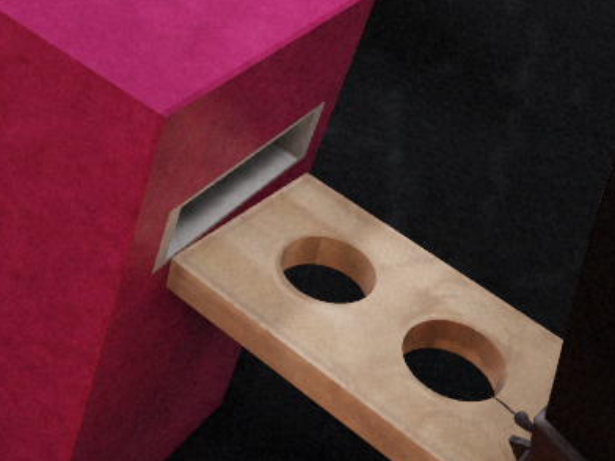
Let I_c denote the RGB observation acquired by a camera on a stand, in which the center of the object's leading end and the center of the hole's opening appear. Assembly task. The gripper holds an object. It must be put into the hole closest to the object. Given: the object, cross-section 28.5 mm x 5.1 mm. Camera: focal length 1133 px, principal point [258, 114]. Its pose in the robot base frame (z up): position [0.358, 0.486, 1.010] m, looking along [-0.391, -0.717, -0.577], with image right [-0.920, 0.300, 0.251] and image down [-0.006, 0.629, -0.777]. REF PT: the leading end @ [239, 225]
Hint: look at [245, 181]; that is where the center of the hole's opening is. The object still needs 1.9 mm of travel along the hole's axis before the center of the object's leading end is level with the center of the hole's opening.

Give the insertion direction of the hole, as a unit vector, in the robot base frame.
[0.61, -0.79, 0.00]

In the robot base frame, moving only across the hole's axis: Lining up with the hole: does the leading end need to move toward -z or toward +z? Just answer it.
+z
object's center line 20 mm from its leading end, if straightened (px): [362, 308]
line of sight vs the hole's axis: 72.2°
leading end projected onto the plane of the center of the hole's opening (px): [228, 218]

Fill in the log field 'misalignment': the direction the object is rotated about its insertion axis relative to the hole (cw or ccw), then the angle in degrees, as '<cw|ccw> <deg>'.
ccw 2.2

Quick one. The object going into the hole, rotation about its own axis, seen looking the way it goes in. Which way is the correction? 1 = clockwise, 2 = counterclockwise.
1

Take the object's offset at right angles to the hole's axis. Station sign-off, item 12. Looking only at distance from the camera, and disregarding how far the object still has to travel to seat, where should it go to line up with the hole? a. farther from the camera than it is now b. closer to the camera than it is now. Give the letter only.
b

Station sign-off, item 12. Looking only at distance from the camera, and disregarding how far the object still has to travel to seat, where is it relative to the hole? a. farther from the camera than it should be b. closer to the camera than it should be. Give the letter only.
a

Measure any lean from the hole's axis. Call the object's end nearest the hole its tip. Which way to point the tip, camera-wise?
Toward the camera.

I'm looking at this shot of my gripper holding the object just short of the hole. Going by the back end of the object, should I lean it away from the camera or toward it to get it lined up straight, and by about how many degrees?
Away from the camera, 7.8°
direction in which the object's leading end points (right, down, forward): [-0.75, -0.48, 0.45]
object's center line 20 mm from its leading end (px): [356, 308]

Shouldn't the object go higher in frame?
Yes

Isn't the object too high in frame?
No
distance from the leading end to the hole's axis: 6.1 mm
